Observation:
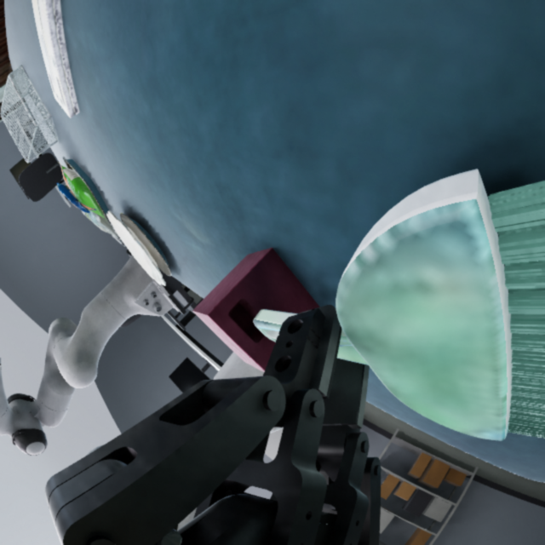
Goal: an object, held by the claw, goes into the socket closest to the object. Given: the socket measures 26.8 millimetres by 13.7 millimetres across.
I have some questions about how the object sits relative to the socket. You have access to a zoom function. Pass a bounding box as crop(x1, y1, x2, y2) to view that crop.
crop(190, 200, 410, 420)
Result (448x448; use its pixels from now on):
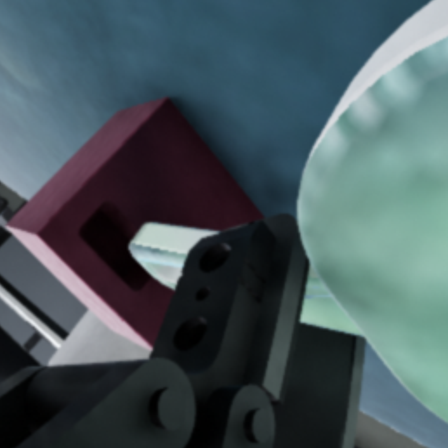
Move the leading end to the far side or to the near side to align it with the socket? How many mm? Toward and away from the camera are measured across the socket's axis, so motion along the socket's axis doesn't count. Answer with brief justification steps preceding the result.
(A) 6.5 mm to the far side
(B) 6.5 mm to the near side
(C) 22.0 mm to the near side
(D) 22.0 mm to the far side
Leading end at (149, 255), socket at (122, 246)
Gap along the axis ≈ 5.2 mm
Pushed straight in, it lands at (141, 253)
Its miss has a component of 20.0 px to the far side
Scale that way ≈ 3.08 px/mm
Offset = 20.0 / 3.08 = 6.5 mm
Answer: B
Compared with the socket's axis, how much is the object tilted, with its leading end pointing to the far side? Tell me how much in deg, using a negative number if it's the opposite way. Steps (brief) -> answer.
Leading end at (149, 255)
50 mm back along its center line: (279, 281)
If it were straight, that would be at (260, 278)
The difference has a component of 20.4 px to the far side
At about 3.52 px/mm, that's 20.4 / 3.52 = 5.8 mm
Its tail end leans asin(5.8 / 50) = 7° that way, so its leading end points to the near side
Answer: -7
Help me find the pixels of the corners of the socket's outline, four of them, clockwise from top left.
(107, 197), (165, 260), (136, 294), (75, 232)
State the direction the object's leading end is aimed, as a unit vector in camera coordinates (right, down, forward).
[-0.59, 0.03, 0.81]
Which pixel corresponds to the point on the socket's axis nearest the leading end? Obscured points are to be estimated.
(130, 248)
